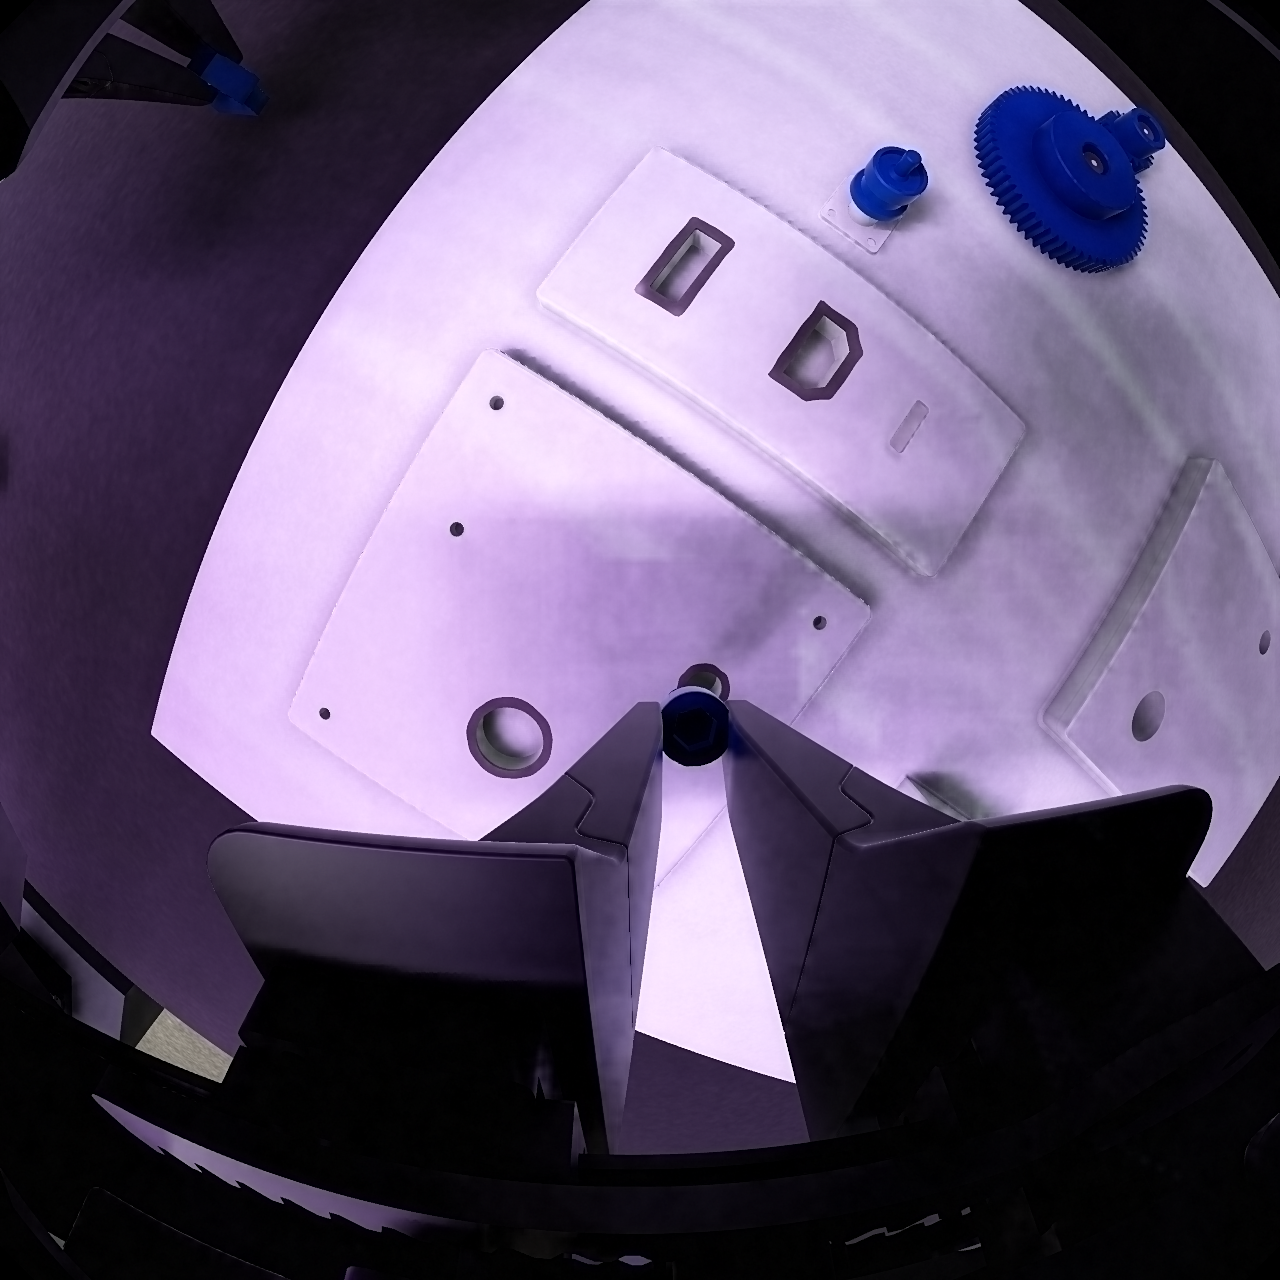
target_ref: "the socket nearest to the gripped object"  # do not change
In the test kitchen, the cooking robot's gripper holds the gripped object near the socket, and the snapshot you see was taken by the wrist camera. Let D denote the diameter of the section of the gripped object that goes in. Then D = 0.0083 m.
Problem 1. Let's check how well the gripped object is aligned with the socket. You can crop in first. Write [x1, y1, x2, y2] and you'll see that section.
[590, 640, 760, 810]
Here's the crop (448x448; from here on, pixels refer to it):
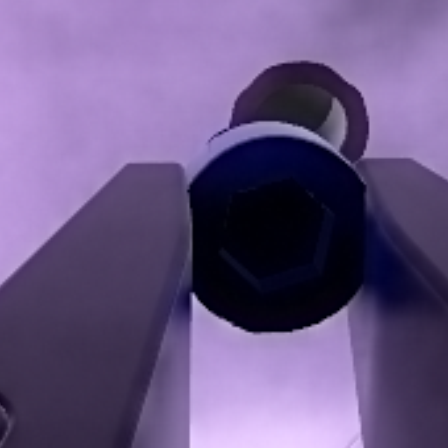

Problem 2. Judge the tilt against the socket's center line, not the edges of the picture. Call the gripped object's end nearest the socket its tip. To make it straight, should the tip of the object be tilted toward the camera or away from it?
The tip should be tilted 12° toward the camera.

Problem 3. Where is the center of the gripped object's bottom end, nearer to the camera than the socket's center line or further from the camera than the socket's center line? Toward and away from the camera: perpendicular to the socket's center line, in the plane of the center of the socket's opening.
nearer

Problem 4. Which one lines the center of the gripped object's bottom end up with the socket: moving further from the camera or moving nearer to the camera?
further

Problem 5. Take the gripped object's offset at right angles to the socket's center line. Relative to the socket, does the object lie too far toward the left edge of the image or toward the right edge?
It lies too far toward the left edge.

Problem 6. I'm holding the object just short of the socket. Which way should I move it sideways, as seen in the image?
Right.

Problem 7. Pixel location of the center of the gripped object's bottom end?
(245, 174)

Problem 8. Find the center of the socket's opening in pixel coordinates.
(299, 130)

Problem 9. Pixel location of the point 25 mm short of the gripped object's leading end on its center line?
(273, 227)

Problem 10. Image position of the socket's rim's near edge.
(286, 85)

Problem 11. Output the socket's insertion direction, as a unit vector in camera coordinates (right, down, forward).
[-0.01, -0.24, 0.97]

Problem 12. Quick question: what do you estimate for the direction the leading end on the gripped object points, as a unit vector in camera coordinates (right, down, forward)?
[0.00, -0.03, 1.00]

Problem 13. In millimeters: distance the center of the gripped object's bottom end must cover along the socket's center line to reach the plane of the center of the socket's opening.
15.3 mm

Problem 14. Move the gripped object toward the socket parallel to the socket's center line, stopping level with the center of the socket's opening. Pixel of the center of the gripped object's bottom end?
(232, 115)

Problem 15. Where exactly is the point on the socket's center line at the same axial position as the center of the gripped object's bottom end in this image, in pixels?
(320, 191)

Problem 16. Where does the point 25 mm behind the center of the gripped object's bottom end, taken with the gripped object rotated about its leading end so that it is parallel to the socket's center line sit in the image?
(275, 306)
